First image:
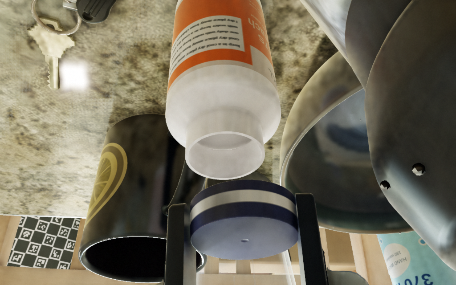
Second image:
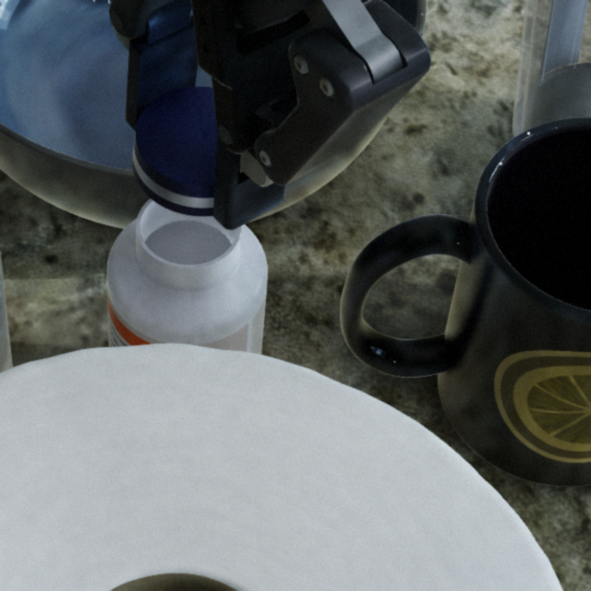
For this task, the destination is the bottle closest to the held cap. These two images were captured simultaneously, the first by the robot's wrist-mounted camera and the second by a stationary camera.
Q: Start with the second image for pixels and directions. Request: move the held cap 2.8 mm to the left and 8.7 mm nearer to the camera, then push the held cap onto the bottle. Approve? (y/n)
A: Yes. It's already straight, so go ahead.
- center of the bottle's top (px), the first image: (225, 157)
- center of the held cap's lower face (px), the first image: (242, 206)
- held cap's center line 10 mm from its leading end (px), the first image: (244, 231)
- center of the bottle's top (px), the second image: (188, 226)
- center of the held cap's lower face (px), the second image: (199, 164)
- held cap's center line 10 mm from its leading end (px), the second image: (201, 142)
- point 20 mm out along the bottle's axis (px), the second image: (189, 183)
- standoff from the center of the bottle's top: 18.5 mm
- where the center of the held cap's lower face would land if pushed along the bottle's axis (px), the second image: (198, 204)
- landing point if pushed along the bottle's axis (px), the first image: (239, 167)
